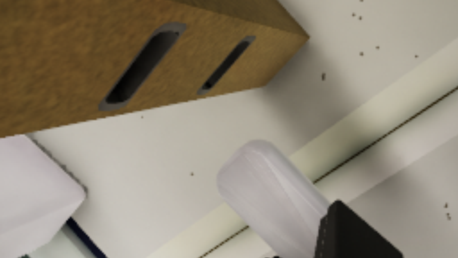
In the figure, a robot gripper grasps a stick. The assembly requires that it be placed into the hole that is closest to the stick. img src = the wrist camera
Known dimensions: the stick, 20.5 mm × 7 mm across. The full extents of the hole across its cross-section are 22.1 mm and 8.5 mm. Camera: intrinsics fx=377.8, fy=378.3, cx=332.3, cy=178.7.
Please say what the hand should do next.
Roll the stick 5 degrees clockwise, as seen from its tail end. Shift the stick 0.0010 m to the left and 0.0118 m nearer to the camera. Then guide it straight in.
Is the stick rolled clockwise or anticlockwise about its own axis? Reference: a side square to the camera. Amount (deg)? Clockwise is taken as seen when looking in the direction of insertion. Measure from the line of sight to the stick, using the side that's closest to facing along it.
32 degrees anticlockwise
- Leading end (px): [231, 155]
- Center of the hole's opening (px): [141, 68]
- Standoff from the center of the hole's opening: 0.0255 m
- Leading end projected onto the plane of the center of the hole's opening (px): [158, 80]
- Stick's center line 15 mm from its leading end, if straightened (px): [272, 197]
